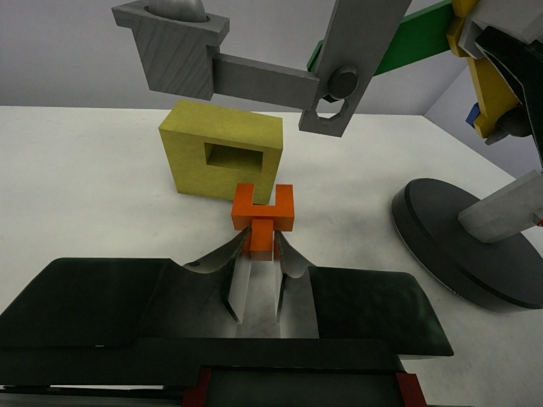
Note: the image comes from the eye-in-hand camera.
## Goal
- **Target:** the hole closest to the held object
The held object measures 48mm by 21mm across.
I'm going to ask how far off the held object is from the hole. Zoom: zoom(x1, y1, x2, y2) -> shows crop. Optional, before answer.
zoom(150, 140, 340, 330)
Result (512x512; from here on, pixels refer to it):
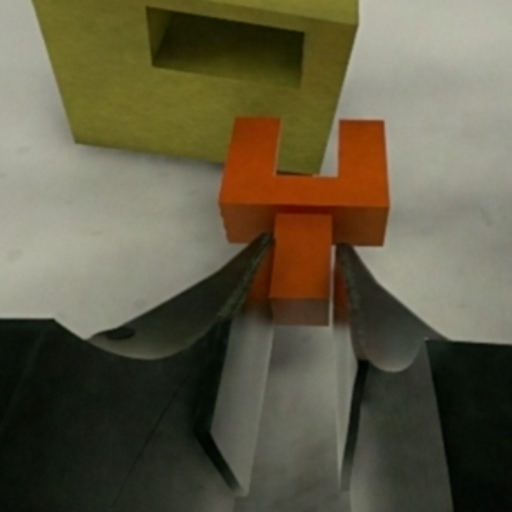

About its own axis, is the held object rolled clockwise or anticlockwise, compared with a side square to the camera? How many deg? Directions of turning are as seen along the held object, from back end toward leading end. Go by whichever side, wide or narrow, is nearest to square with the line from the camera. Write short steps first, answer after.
Across its leading end, its midline runs from (239, 138) to (381, 142)
Square to the camera, that would run from (238, 135) to (381, 145)
So it's rolled about 4° anticlockwise
Answer: anticlockwise, 4 degrees

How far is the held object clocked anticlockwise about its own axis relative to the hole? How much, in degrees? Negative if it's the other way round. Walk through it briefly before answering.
Across its leading end, its midline runs from (239, 138) to (381, 142)
Matched to the hole, that would run from (238, 130) to (379, 150)
So it's rolled about 10° anticlockwise
Answer: +10

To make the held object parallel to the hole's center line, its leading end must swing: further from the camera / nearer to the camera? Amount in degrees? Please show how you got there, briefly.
If it were straight, the held object would be seen about 47° from end-on
It's seen about 46° from end-on
Its back end leans 47 - 46 = 1° nearer to the camera, so its leading end points further from the camera
Answer: nearer, 1 degree

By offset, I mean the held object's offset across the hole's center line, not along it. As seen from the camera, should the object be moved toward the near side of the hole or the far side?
near

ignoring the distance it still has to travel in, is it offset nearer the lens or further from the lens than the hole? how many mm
further from the lens, 15.5 mm

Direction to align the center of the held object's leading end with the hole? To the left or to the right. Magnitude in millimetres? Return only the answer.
left, 31.1 mm

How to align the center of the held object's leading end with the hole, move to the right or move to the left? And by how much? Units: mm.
left, 31.1 mm
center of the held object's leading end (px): (310, 140)
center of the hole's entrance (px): (228, 50)
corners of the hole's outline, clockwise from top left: (145, 5), (310, 32), (299, 89), (151, 67)
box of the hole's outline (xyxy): [145, 5, 310, 89]
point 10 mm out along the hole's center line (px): (223, 70)
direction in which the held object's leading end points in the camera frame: [0.03, -0.76, 0.65]
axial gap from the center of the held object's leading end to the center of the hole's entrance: 20.4 mm
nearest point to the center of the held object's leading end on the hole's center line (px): (218, 91)
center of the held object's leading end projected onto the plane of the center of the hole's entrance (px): (312, 99)
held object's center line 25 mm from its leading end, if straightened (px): (306, 200)
